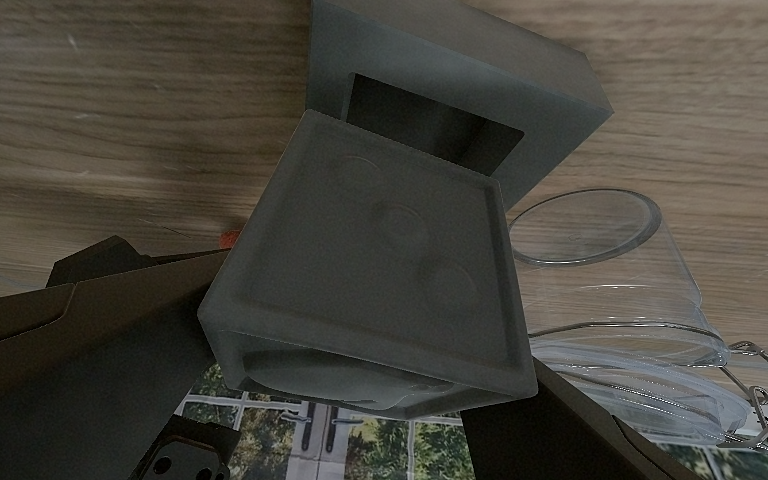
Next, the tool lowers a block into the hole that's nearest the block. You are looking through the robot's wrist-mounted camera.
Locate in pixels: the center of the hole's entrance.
(409, 170)
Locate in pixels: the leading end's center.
(377, 210)
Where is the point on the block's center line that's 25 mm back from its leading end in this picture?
(366, 275)
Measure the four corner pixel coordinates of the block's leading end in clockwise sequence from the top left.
(306, 104), (500, 179), (418, 271), (288, 233)
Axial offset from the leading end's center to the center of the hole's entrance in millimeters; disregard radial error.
20.9 mm
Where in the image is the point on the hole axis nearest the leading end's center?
(405, 214)
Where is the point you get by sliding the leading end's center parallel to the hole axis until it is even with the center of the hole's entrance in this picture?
(384, 166)
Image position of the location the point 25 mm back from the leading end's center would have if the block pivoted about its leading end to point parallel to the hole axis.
(366, 279)
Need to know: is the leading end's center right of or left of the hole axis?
left
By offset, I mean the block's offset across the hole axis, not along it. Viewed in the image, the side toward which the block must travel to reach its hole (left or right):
Right
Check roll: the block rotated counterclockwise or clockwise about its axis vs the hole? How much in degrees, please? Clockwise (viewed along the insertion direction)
3° clockwise
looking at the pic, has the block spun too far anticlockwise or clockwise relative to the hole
clockwise
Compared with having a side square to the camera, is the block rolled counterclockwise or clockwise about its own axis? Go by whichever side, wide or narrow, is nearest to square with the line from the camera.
clockwise
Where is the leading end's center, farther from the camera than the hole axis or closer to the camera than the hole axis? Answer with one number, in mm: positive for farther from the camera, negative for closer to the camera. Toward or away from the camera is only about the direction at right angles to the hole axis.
0.0
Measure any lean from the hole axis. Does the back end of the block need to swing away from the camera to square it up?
Yes
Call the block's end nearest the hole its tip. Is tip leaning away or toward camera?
away
